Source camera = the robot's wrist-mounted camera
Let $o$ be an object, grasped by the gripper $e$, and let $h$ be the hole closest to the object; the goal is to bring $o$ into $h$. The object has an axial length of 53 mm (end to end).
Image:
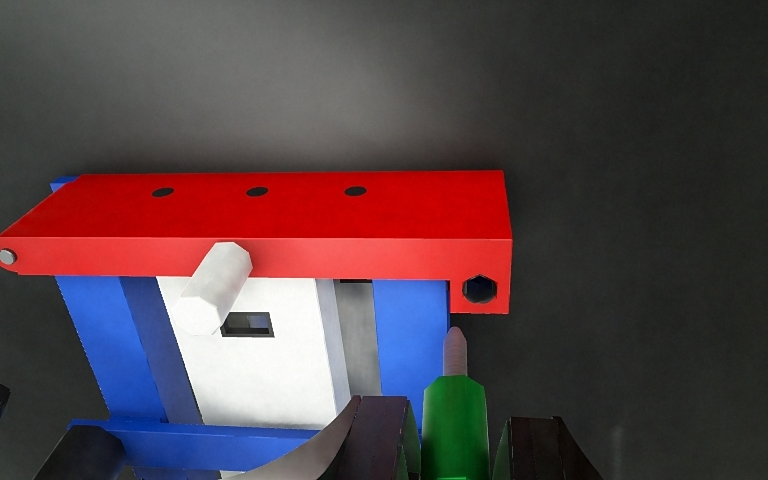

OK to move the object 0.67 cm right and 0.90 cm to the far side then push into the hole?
Not yet. That move goes the wrong way. Shift the object 0.67 cm right and 0.90 cm to the near side. Then slide it straight in.
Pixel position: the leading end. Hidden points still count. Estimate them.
(454, 330)
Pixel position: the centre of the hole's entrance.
(479, 290)
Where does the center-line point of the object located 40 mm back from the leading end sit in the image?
(455, 449)
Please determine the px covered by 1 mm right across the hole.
3.7
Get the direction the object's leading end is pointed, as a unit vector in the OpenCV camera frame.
[0.10, -0.51, 0.85]
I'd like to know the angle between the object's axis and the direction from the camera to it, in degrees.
39°
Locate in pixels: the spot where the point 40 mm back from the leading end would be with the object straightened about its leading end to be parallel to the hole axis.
(453, 448)
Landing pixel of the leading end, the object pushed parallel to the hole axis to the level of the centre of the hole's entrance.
(455, 316)
